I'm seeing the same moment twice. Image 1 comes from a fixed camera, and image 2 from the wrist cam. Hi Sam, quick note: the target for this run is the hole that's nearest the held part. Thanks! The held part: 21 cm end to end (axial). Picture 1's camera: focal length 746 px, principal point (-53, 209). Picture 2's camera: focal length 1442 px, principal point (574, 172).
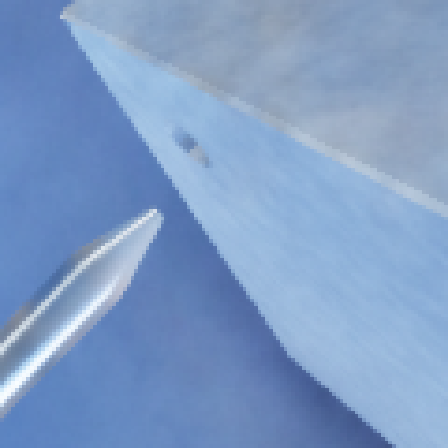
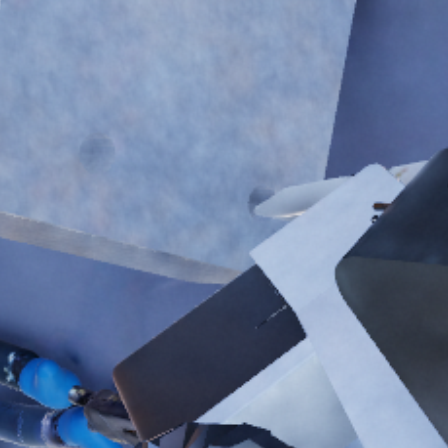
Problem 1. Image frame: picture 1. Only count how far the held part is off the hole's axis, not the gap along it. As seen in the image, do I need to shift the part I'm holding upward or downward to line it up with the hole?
upward
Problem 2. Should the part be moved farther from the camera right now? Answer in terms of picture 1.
Yes
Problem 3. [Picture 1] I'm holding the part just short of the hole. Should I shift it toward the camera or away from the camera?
I should shift it away from the camera.
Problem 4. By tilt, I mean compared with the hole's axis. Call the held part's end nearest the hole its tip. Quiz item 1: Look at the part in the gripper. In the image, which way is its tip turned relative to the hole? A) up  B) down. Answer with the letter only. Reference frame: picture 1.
A
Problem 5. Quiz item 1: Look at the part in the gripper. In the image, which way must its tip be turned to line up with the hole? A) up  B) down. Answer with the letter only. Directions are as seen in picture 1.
B
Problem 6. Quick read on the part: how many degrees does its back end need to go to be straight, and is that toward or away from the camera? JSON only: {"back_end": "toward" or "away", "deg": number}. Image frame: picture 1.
{"back_end": "toward", "deg": 6.2}
